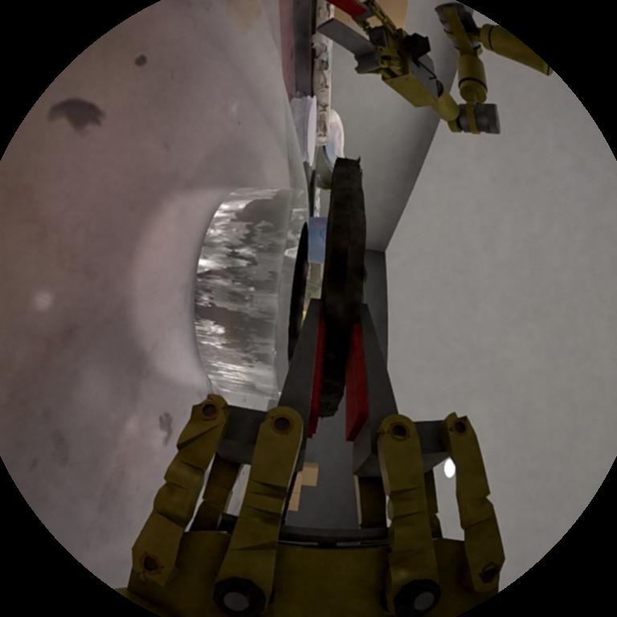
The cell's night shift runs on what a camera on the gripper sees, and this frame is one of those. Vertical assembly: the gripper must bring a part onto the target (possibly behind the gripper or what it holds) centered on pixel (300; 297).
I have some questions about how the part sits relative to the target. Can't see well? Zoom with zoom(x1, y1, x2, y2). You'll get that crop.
zoom(110, 100, 450, 440)
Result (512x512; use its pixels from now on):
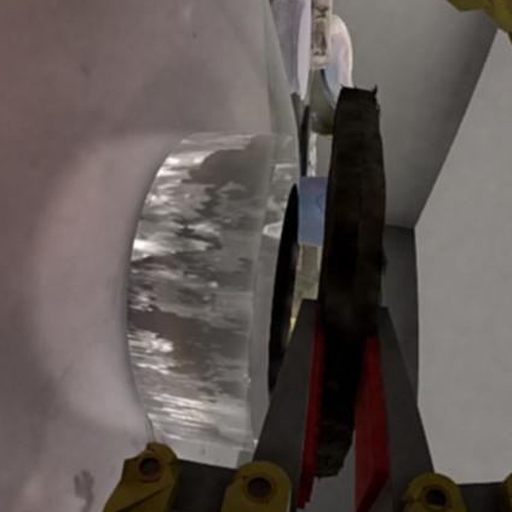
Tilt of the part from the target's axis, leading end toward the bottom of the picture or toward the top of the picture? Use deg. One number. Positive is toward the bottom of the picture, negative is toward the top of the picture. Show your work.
Leading end at (317, 287)
10 mm back along its center line: (335, 289)
If it were straight, that would be at (335, 289)
The difference has a component of 0.1 px toward the top of the picture
At about 1.82 px/mm, that's 0.1 / 1.82 = 0.1 mm
Its tail end leans asin(0.1 / 10) = 1° that way, so its leading end points toward the bottom of the picture
Final answer: 1
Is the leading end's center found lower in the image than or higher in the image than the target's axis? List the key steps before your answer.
Leading end at (317, 287), target at (286, 297)
Gap along the axis ≈ 17.4 mm
Pushed straight on, it lands at (285, 284)
Its miss has a component of 13.0 px toward the top of the picture
Scale that way ≈ 1.74 px/mm
Offset = 13.0 / 1.74 = 7.5 mm
Final answer: higher
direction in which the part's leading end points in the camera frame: [-0.99, -0.10, 0.04]
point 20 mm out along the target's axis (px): (320, 301)
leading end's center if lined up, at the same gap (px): (315, 300)
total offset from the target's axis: 18.2 mm
